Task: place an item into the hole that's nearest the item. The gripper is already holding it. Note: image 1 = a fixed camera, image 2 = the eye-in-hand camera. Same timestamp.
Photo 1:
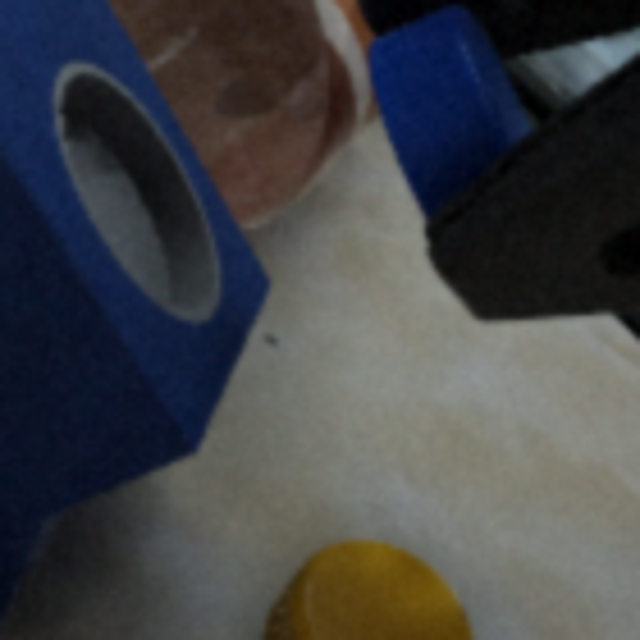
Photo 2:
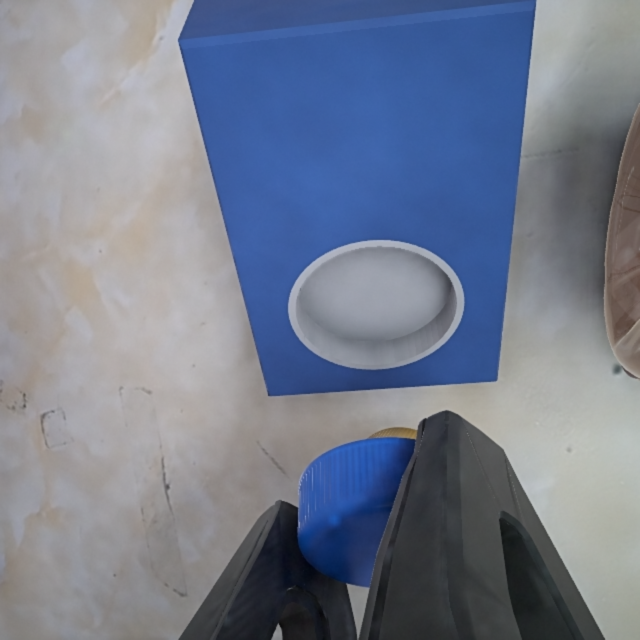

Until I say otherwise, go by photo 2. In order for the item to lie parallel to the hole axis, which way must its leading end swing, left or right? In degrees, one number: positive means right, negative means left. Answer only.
-1

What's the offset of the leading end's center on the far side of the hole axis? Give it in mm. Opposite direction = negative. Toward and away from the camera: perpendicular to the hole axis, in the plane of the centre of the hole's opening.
11.2

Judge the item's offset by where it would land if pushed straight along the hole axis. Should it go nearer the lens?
Yes

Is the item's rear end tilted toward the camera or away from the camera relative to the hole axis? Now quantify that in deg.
away, 1°
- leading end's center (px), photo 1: (426, 163)
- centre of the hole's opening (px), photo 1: (144, 193)
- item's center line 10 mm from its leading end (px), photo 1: (506, 127)
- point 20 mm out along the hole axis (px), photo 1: (290, 120)
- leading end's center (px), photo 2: (387, 489)
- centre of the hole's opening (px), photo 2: (375, 310)
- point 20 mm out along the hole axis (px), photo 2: (381, 391)
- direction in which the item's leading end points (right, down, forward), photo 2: [0.03, -0.70, 0.71]
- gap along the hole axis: 31.8 mm
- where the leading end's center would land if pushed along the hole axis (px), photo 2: (377, 351)
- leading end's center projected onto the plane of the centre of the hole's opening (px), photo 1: (192, 274)
